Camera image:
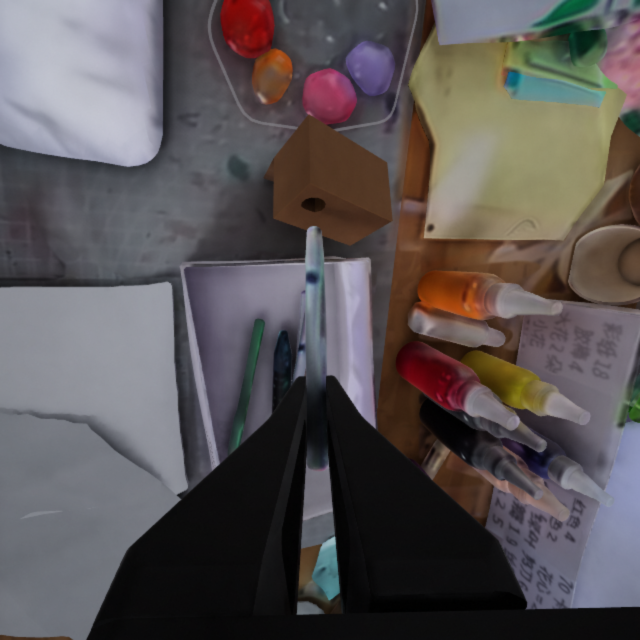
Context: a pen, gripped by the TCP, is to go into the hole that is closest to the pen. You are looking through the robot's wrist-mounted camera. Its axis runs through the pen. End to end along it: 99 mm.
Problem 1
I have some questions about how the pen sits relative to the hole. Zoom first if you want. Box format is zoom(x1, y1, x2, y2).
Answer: zoom(250, 170, 390, 310)
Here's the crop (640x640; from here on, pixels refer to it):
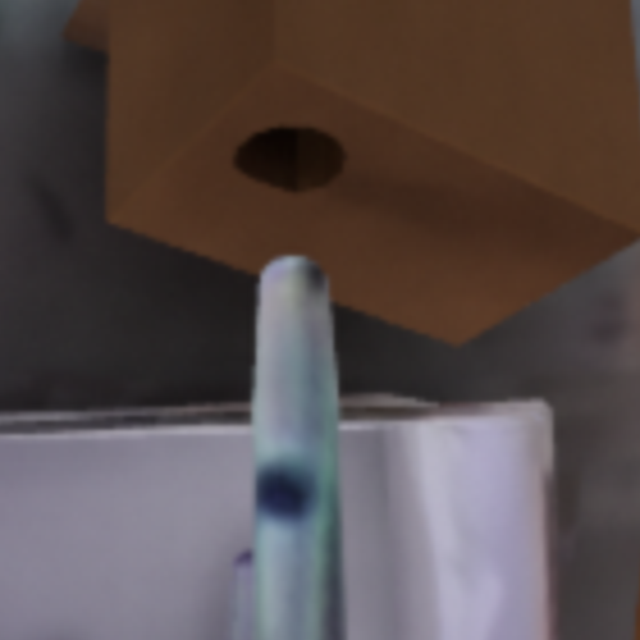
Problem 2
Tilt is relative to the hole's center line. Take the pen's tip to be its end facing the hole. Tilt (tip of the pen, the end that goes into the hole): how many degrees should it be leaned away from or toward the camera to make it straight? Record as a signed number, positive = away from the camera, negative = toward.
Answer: -4°
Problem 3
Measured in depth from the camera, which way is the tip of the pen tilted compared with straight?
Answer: Away from the camera
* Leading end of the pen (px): (293, 267)
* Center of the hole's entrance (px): (289, 161)
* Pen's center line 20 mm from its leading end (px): (296, 450)
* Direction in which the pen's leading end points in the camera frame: [-0.02, -0.95, 0.31]
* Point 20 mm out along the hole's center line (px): (294, 342)
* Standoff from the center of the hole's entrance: 12.0 mm
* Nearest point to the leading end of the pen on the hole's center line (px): (292, 268)
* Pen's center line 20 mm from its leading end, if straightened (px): (298, 457)
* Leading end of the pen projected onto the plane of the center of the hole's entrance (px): (290, 159)
